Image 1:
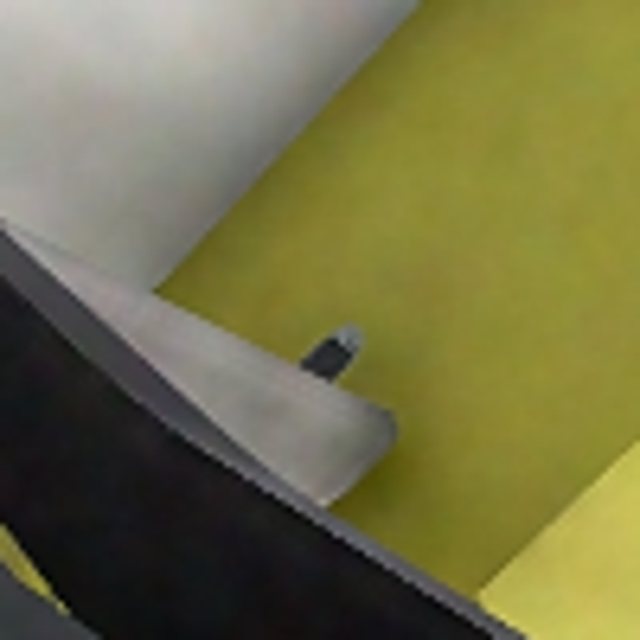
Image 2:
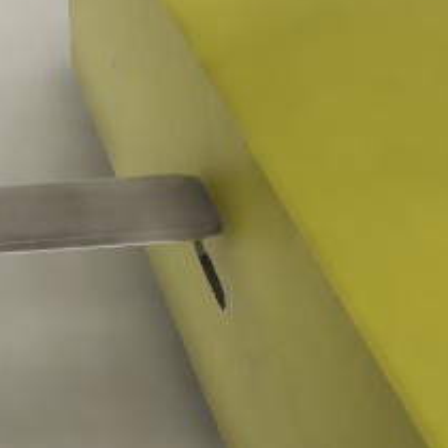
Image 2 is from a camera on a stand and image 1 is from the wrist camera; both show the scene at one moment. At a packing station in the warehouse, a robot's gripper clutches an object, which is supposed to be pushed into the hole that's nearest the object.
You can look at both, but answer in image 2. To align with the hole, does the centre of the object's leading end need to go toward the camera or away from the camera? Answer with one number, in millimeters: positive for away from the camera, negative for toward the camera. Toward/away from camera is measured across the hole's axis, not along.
7.0

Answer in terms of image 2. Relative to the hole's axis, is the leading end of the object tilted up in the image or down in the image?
Down

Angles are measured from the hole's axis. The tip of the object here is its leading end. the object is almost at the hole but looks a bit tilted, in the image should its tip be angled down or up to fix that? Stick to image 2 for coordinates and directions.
its tip should be angled up.

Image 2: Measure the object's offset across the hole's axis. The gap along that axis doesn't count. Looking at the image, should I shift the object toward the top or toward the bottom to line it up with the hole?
Shift it toward the bottom of the image.

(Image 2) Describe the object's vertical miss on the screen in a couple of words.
Too far up

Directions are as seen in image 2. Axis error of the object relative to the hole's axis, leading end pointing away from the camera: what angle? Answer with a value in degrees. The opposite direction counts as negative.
4

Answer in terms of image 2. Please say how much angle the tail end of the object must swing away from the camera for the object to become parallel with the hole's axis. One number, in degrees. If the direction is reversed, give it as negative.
4
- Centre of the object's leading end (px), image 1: (357, 465)
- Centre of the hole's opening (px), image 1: (303, 383)
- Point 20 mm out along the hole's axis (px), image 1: (160, 302)
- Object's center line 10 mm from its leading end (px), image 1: (291, 436)
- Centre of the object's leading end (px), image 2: (209, 204)
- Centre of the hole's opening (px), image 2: (208, 268)
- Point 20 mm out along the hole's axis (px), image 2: (44, 291)
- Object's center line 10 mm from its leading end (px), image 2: (122, 210)
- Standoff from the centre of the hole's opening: 0.3 mm
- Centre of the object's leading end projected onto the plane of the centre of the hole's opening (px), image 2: (211, 203)
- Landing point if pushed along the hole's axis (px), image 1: (359, 466)

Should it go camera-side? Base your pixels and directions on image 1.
No.

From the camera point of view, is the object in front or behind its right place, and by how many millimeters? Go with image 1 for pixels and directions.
In front, 9.5 mm
